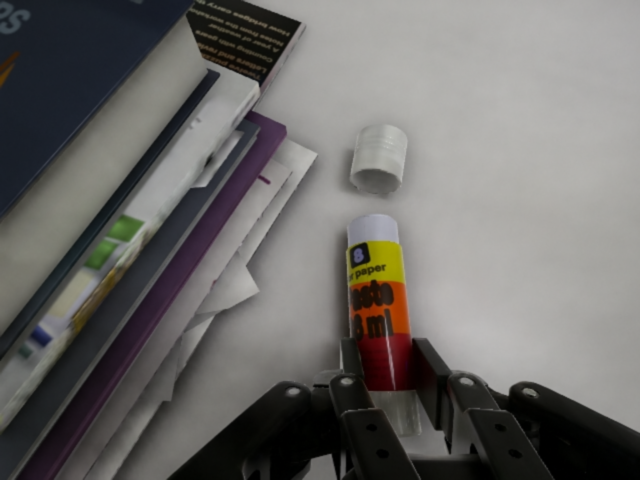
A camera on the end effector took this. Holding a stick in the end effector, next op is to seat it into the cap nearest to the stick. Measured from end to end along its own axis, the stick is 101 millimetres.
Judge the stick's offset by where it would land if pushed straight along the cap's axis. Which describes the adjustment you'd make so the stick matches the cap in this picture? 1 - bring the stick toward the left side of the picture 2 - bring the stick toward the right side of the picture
1
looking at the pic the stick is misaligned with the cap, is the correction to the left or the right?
to the left
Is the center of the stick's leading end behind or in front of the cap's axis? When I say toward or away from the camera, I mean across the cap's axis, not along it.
behind
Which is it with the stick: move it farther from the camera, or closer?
Move it closer to the camera, 2.4 mm.
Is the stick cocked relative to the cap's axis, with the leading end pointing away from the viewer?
yes
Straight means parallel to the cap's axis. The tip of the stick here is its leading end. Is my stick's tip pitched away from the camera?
Yes.
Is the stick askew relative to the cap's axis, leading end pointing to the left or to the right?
left
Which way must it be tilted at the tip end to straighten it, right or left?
right
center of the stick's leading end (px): [371, 222]
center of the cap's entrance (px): [375, 182]
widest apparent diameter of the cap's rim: 48 px
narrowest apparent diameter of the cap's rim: 24 px
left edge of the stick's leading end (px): [349, 223]
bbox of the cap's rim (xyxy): [351, 169, 399, 193]
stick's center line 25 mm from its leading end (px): [375, 266]
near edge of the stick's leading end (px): [373, 213]
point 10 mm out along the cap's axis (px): [372, 198]
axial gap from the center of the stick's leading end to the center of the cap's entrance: 23.6 mm
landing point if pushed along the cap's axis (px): [377, 184]
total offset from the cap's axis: 3.0 mm
